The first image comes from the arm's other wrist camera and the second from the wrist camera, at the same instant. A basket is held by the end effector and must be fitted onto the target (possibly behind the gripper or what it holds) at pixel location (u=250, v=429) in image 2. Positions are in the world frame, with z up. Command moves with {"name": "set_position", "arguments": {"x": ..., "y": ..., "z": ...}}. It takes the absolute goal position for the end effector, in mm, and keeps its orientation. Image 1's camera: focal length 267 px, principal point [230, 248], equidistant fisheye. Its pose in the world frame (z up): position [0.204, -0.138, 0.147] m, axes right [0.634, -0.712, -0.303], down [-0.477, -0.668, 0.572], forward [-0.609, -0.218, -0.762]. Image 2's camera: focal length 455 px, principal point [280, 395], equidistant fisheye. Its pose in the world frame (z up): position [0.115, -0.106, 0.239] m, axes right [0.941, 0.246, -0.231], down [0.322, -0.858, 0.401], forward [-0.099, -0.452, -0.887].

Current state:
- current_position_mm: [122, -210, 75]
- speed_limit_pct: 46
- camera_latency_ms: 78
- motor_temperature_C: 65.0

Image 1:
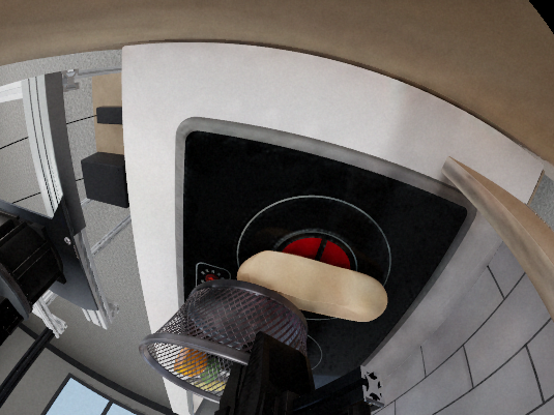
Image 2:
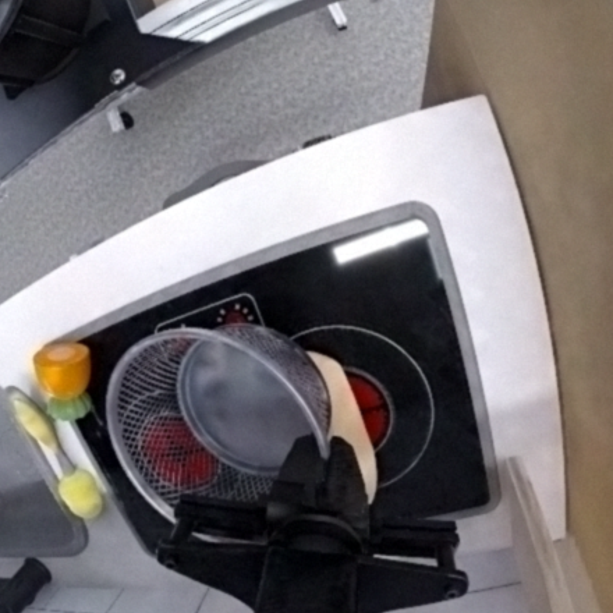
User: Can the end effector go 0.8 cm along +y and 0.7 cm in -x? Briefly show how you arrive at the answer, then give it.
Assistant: Now at [122, -210, 75]
Move by [-7, 8, 0]
x: 122 - 7 = 115
y: -210 + 8 = -202
z: 75 + 0 = 75
Answer: {"name": "set_position", "arguments": {"x": 115, "y": -202, "z": 75}}
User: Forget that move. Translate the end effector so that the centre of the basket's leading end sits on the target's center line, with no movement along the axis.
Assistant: {"name": "set_position", "arguments": {"x": 119, "y": -247, "z": 75}}
